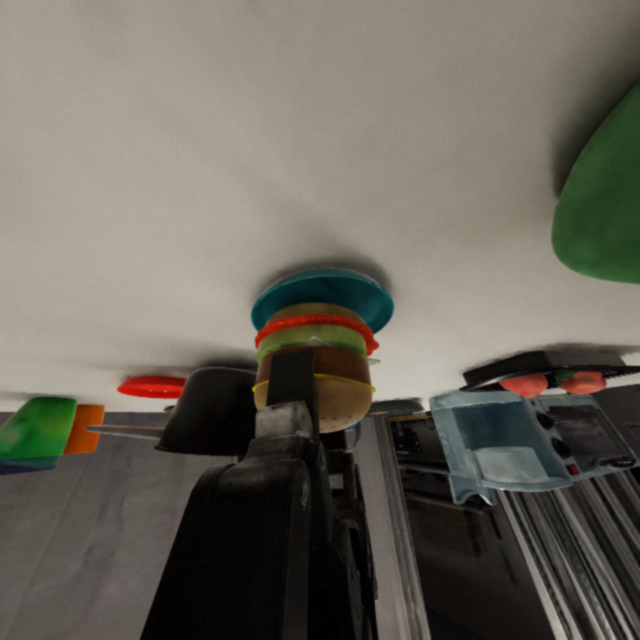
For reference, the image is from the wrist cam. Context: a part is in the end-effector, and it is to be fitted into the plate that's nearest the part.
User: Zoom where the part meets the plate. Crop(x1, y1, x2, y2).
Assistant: crop(180, 170, 450, 440)
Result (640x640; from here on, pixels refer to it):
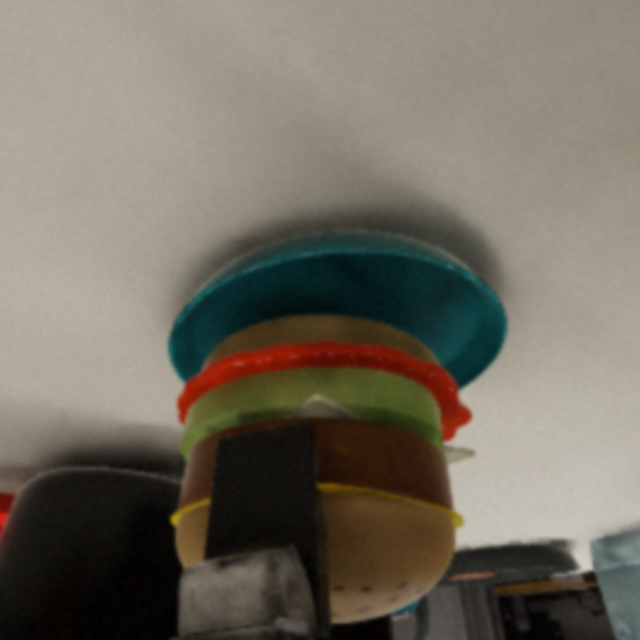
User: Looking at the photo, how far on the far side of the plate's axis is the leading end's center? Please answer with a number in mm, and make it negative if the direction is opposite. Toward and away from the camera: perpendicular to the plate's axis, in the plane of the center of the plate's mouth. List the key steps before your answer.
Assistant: Leading end at (325, 381), plate at (339, 363)
Gap along the axis ≈ 5.4 mm
Pushed straight in, it lands at (324, 366)
Its miss has a component of 1.6 px further from the camera
Scale that way ≈ 1.6 px/mm
Offset = 1.6 / 1.6 = 1.0 mm
So: 1.0
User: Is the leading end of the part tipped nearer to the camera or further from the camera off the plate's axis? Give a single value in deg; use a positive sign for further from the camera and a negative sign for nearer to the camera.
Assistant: 2
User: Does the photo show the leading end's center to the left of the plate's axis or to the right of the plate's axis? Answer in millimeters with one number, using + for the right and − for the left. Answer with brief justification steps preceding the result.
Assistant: Leading end at (325, 381), plate at (339, 363)
Gap along the axis ≈ 5.4 mm
Pushed straight in, it lands at (324, 366)
Its miss has a component of 15.0 px to the left
Scale that way ≈ 3.26 px/mm
Offset = 15.0 / 3.26 = 4.6 mm
So: -4.6
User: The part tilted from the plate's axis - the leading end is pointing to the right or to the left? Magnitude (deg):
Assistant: 5° right
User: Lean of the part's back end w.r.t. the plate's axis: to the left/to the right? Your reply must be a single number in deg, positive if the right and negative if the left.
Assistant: -5
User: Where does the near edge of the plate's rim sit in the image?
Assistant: (334, 253)
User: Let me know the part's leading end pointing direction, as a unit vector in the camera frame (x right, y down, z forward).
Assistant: [0.02, -0.84, 0.54]
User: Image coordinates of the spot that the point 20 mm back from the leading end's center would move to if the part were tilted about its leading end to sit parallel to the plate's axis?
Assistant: (330, 445)
